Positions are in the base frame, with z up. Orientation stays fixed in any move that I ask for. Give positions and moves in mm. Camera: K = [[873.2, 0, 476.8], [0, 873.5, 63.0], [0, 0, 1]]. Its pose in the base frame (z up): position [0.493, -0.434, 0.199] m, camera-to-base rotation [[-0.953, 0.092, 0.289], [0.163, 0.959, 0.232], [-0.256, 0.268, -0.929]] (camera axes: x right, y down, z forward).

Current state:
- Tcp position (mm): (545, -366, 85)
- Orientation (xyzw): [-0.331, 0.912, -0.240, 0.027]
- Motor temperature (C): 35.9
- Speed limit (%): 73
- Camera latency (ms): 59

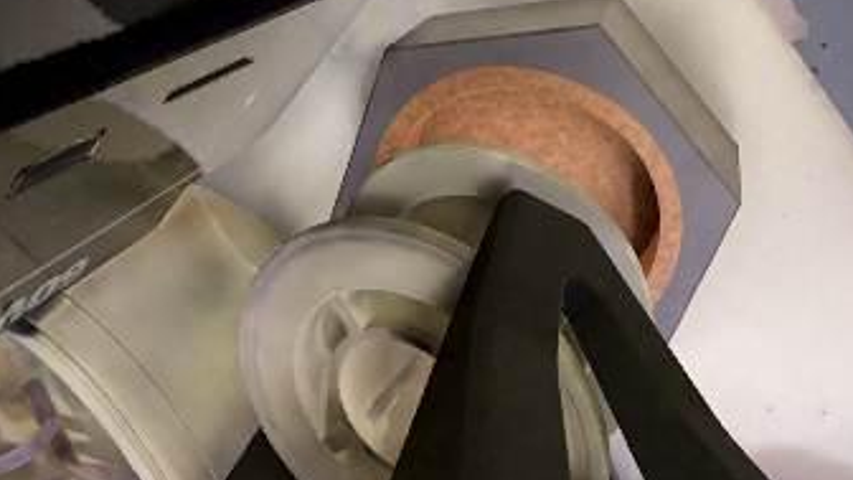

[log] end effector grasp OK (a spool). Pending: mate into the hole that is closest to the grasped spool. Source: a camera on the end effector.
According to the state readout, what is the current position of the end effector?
(545, -366, 85)
